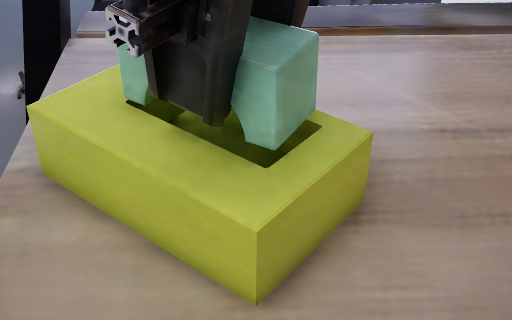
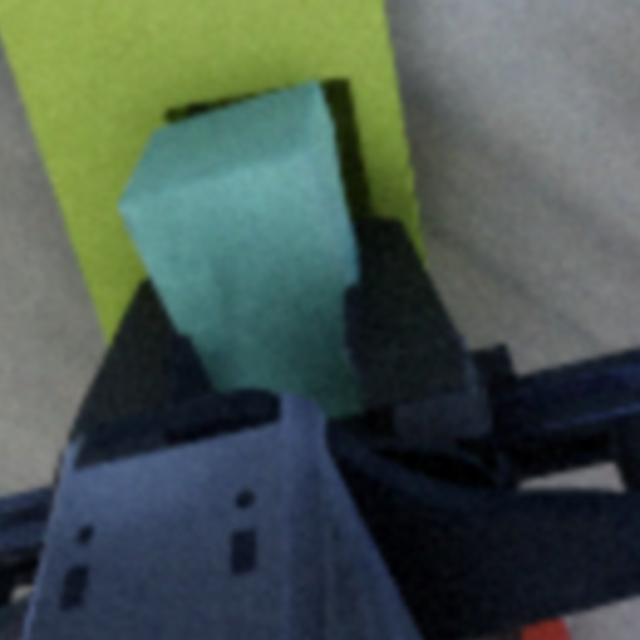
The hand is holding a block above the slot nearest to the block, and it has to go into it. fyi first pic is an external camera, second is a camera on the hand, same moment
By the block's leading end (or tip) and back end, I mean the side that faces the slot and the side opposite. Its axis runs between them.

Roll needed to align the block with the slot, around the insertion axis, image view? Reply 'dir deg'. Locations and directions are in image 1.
cw 8
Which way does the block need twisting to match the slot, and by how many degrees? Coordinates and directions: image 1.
Clockwise, 8°
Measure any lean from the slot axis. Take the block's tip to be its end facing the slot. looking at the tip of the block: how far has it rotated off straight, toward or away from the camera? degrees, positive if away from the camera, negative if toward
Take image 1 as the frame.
+2°
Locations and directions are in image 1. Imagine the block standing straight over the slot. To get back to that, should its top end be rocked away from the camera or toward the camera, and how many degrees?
Away from the camera, 2 degrees.
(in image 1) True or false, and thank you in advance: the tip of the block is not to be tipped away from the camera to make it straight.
True
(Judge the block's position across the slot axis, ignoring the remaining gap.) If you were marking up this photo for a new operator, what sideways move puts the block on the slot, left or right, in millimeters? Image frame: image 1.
Right, 1 mm
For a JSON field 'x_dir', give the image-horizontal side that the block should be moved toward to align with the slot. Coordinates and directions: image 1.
right
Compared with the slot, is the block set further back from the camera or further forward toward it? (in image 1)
Further back
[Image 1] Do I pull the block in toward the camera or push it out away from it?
Pull it in toward the camera, 2 mm.
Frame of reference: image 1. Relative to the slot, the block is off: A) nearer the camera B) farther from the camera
B
